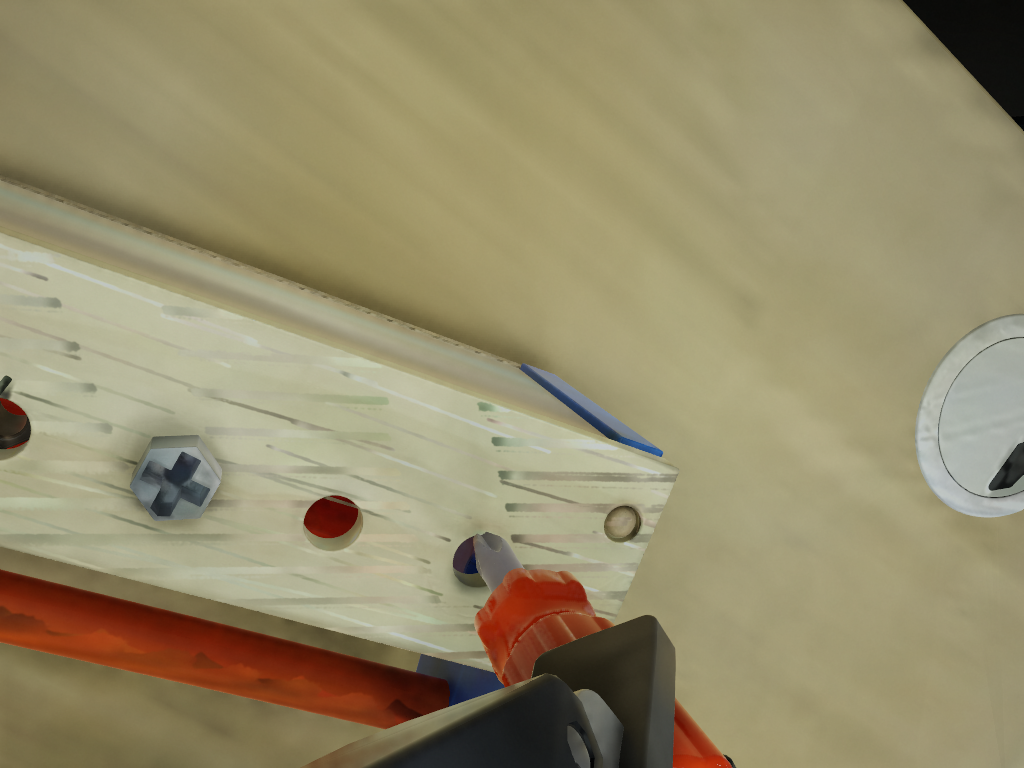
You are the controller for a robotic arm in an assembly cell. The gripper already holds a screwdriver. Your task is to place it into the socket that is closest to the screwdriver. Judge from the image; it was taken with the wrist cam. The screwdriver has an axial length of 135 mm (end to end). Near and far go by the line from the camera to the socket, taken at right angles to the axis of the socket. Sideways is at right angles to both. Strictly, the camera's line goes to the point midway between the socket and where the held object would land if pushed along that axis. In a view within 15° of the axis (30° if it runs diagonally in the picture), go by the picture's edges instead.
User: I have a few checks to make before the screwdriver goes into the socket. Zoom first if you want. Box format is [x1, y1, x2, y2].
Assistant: [420, 480, 580, 640]
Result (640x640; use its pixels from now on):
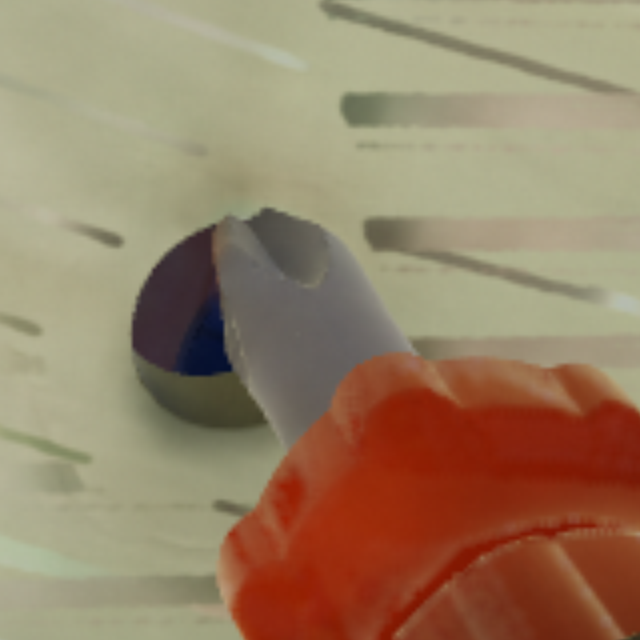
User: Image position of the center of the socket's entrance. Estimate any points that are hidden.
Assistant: (240, 325)
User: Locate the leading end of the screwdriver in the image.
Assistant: (248, 241)
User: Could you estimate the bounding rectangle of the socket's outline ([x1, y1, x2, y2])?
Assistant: [132, 220, 347, 429]
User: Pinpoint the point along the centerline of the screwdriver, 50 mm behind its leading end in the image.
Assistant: (433, 531)
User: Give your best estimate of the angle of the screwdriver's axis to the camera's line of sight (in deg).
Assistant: 21°
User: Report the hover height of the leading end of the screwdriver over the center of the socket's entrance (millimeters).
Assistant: 2.8 mm
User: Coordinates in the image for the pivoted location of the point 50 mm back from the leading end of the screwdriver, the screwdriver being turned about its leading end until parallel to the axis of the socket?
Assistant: (468, 586)
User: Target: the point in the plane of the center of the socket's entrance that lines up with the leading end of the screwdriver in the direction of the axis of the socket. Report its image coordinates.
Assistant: (238, 225)
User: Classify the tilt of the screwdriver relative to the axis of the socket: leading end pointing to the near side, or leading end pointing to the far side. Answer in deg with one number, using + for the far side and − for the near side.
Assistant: 4
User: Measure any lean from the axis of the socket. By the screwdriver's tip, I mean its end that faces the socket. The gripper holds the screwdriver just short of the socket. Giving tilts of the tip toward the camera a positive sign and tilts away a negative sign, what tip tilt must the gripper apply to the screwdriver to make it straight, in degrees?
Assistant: +4°
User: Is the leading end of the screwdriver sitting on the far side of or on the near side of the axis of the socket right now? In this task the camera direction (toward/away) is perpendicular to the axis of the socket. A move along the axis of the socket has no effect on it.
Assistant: Near side
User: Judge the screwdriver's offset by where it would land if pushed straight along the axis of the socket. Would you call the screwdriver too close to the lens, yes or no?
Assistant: Yes
